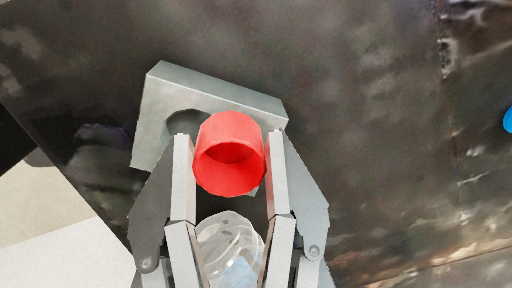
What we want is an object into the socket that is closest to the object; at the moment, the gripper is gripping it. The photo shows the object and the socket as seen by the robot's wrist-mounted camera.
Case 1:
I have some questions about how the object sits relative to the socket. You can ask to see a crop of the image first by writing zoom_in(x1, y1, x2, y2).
zoom_in(120, 20, 350, 250)
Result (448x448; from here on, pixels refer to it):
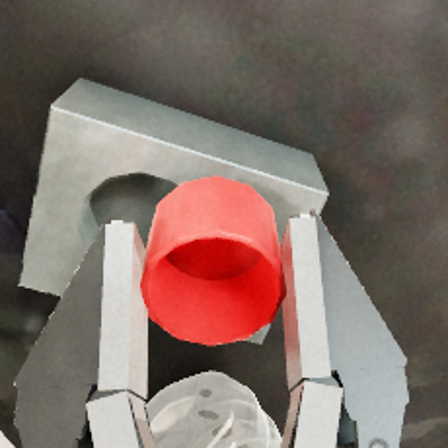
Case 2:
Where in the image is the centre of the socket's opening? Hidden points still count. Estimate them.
(141, 230)
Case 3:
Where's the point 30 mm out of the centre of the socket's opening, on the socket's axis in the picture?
(125, 285)
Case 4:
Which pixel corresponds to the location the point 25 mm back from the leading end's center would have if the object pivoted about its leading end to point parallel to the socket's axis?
(213, 278)
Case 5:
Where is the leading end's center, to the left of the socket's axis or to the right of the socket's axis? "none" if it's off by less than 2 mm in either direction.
Right
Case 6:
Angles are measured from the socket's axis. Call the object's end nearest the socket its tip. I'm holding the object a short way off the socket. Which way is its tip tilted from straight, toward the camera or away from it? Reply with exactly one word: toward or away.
toward
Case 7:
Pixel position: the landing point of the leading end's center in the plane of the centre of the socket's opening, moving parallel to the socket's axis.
(214, 220)
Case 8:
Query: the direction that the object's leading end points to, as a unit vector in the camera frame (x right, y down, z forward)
[-0.08, -0.54, 0.84]
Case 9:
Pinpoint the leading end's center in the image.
(214, 231)
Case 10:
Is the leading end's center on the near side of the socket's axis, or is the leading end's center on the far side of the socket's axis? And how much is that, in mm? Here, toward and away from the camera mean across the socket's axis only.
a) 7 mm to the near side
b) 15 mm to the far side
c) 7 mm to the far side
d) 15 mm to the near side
a
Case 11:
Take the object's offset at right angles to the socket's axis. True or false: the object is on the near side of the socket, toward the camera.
True
